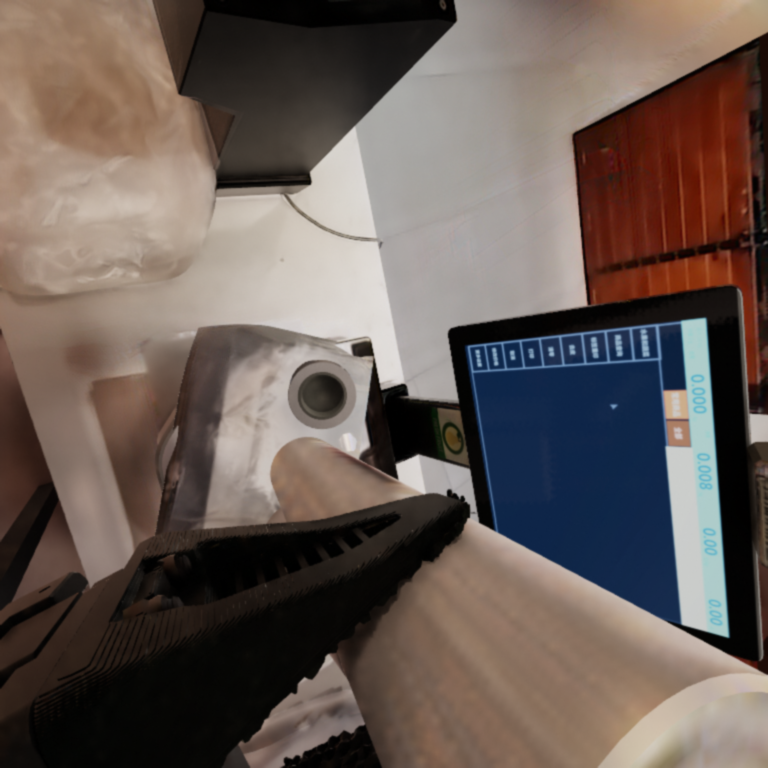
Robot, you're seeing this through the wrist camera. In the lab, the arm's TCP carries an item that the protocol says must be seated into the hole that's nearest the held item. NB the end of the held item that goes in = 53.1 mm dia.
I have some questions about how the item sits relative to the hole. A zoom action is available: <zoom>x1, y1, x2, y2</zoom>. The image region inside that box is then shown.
<zoom>150, 330, 490, 670</zoom>
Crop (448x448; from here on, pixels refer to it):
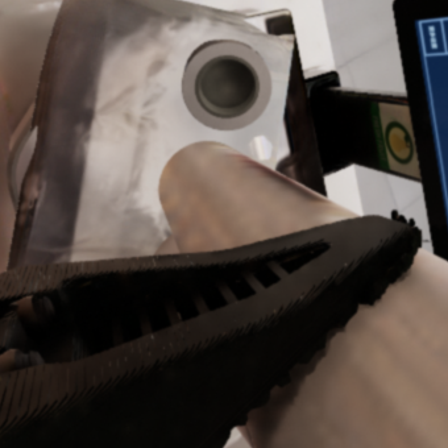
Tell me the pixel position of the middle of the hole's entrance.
(227, 87)
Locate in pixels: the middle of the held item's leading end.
(204, 185)
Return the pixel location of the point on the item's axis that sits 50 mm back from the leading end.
(220, 202)
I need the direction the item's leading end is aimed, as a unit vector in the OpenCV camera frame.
[-0.33, 0.02, 0.94]
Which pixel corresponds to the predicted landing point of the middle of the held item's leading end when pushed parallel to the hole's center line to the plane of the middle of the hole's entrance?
(213, 109)
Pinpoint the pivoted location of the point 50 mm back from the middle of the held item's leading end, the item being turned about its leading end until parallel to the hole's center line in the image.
(201, 218)
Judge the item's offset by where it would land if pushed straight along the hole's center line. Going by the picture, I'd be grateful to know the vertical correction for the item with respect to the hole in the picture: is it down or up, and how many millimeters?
Up, 22 mm
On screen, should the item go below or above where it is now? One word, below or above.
above
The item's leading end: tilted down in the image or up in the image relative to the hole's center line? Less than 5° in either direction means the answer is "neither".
Down
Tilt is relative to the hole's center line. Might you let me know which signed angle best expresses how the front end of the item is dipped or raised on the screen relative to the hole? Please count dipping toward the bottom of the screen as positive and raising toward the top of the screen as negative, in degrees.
+8°
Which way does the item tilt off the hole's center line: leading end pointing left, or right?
Left
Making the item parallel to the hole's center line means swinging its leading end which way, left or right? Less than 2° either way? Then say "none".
Right
